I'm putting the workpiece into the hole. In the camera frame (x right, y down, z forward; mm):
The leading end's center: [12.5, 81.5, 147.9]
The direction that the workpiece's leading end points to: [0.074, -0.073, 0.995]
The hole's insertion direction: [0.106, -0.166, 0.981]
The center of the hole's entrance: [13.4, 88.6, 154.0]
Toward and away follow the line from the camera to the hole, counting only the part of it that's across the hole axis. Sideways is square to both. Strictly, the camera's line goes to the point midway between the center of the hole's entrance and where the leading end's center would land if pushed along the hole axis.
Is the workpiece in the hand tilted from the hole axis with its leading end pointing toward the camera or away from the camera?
Away
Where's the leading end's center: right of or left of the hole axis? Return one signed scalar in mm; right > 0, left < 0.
-0.5
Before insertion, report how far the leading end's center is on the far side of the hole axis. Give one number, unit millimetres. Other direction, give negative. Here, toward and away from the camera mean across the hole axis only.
-8.0
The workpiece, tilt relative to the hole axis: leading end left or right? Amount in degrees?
Left, 2 degrees
